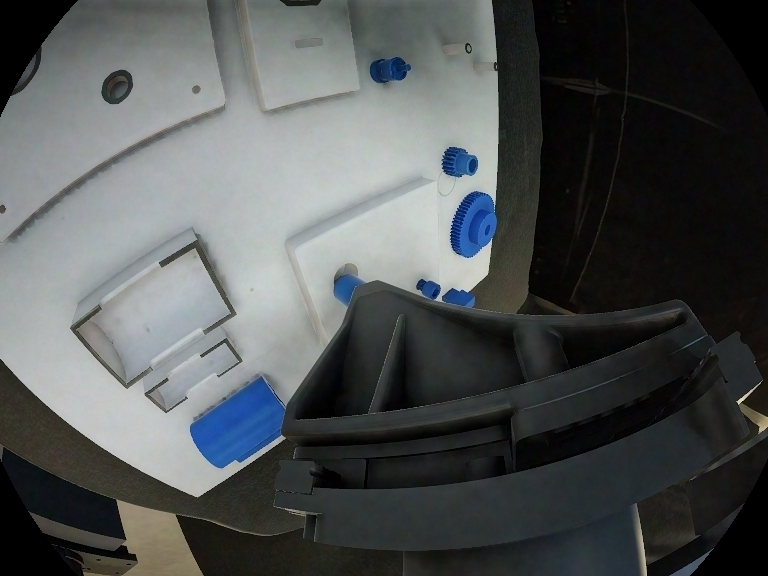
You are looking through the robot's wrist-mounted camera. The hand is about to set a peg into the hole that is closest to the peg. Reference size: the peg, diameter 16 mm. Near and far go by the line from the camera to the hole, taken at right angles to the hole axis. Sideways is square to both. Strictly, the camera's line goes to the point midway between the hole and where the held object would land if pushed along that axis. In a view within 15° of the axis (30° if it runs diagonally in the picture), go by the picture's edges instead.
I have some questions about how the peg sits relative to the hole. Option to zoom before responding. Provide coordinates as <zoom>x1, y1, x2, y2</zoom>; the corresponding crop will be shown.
<zoom>280, 230, 380, 330</zoom>
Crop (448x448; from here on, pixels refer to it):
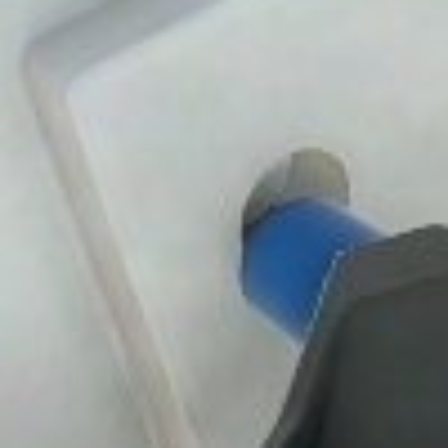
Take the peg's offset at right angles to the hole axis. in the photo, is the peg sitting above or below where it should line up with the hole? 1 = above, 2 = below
2
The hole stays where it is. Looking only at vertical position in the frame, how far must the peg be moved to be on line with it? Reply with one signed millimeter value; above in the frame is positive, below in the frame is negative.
+5 mm
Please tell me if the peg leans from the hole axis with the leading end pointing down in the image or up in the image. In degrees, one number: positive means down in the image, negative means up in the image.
1
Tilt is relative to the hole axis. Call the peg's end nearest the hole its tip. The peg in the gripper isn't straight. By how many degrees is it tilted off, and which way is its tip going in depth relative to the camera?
11°, tip away from the camera
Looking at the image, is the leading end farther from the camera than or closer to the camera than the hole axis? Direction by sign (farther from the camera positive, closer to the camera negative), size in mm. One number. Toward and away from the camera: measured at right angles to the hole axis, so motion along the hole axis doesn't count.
-6
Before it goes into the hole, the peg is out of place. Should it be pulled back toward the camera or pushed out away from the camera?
Pushed out
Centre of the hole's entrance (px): (297, 212)
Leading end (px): (298, 261)
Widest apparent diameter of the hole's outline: 133 px
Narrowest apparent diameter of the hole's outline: 95 px
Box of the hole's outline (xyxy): [241, 150, 350, 272]
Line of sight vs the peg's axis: 35 degrees
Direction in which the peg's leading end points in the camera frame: [-0.57, -0.33, 0.75]
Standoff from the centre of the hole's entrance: 11 mm
